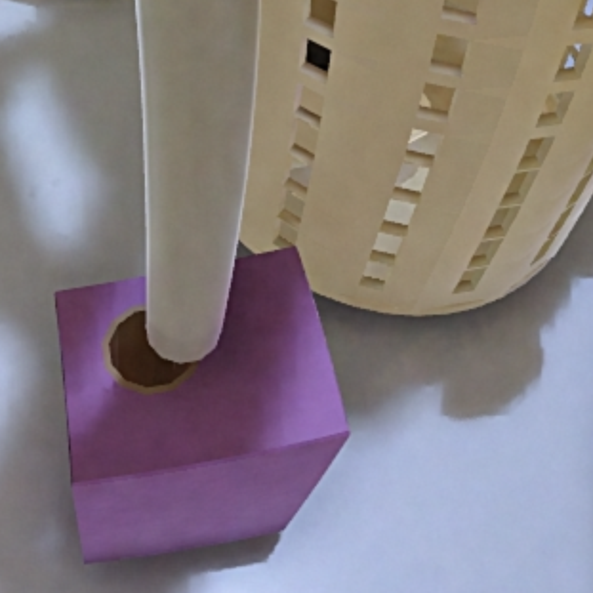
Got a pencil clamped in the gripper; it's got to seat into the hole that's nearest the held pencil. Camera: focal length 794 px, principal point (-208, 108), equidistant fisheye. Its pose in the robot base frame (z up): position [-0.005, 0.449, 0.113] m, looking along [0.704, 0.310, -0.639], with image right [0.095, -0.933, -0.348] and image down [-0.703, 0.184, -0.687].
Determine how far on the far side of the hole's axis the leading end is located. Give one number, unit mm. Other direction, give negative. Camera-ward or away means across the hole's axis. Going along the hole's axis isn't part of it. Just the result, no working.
-1.1
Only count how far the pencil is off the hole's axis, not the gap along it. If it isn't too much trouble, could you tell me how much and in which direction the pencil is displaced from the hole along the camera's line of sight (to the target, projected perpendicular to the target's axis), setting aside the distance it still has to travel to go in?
1.1 mm toward the camera
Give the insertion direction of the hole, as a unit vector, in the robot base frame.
[0.00, 0.00, -1.00]
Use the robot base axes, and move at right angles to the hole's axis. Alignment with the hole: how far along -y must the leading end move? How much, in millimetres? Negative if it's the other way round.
-2.7
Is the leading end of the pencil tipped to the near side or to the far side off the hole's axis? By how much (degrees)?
2 deg to the near side
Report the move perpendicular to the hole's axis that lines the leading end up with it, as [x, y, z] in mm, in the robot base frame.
[1.8, 2.7, 0.0]
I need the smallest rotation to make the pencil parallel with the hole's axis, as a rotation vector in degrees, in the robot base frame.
[-1, -1, 0]
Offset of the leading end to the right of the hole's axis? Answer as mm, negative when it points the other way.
3.0
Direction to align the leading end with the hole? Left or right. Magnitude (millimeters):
3.0 mm left
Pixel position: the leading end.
(182, 336)
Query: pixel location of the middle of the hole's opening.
(152, 346)
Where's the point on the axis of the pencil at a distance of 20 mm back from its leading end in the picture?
(194, 208)
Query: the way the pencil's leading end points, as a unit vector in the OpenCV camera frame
[0.33, 0.71, 0.62]
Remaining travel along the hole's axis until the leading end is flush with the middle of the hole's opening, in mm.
4.6 mm
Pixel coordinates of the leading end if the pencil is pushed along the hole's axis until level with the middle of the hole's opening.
(180, 357)
